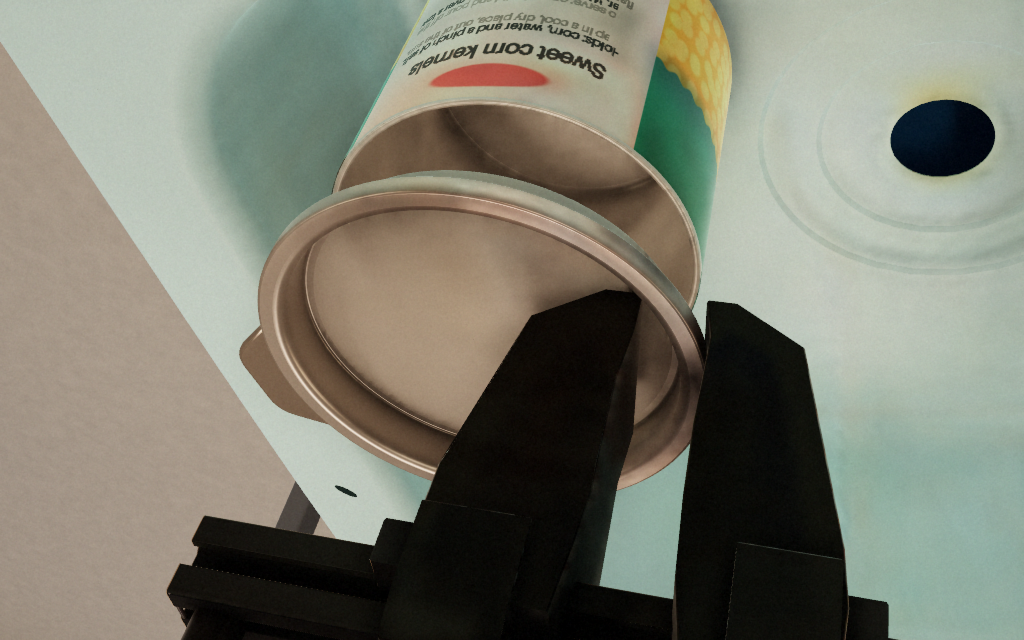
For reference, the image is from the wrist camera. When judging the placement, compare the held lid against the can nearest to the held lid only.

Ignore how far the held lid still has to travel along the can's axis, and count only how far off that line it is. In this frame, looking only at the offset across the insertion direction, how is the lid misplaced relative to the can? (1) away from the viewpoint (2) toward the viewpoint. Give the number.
2
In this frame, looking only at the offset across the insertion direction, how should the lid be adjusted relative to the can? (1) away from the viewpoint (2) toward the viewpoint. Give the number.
1
